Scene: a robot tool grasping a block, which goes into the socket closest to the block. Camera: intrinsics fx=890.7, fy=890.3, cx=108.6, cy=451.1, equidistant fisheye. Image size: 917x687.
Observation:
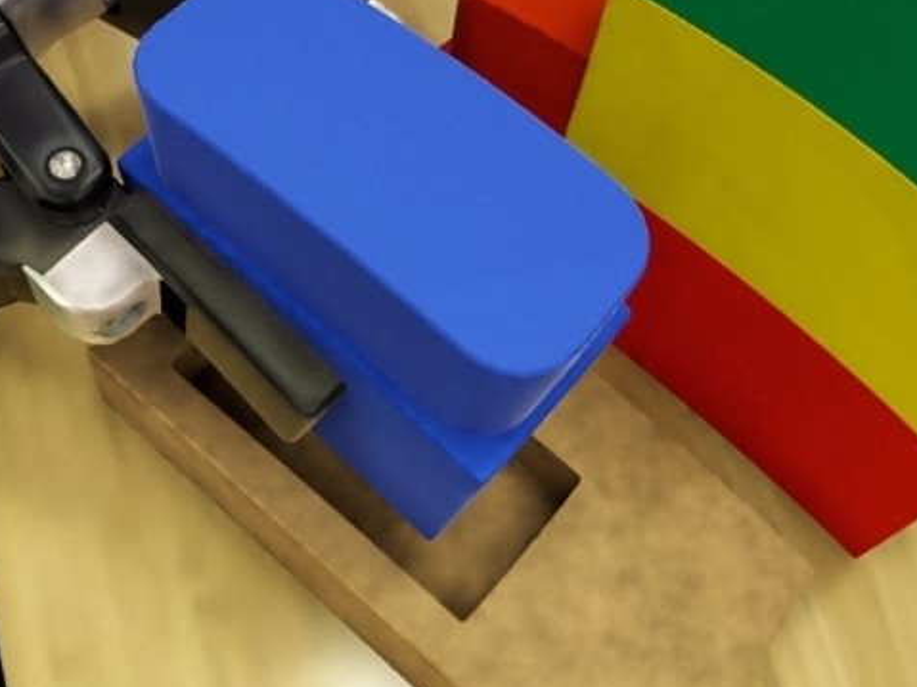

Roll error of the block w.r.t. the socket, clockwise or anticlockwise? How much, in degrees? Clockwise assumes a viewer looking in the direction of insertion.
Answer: Clockwise, 1 deg
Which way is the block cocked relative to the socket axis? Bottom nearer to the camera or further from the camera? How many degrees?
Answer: Further, 9 deg
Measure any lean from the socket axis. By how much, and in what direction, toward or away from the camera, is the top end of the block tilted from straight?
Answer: 9° toward the camera
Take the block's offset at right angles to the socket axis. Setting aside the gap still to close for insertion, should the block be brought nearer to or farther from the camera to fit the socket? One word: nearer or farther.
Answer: nearer
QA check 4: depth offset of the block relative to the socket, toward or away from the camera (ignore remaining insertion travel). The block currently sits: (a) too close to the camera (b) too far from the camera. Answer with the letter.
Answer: b
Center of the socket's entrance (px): (376, 420)
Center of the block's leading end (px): (352, 341)
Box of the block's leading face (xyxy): [152, 171, 554, 544]
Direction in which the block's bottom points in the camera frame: [0.19, 0.27, 0.95]
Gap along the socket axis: 6.3 mm
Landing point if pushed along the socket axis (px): (349, 361)
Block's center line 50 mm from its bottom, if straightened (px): (383, 120)
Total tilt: 9 deg
